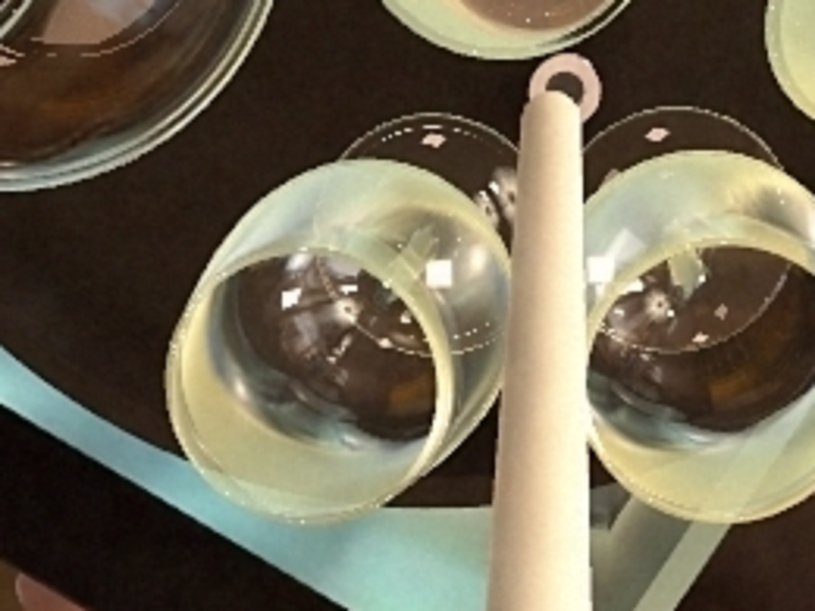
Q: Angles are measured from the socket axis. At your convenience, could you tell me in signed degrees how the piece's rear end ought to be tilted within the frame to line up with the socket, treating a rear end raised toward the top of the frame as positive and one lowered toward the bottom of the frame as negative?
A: +14.0°
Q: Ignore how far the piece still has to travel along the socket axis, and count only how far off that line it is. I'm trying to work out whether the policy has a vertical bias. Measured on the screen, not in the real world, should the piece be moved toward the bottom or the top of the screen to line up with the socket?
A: Bottom
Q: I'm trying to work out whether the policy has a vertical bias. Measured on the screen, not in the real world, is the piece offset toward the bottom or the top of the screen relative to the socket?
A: Top
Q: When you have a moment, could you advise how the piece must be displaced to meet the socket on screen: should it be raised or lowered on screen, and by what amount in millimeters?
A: Lowered, 2 mm
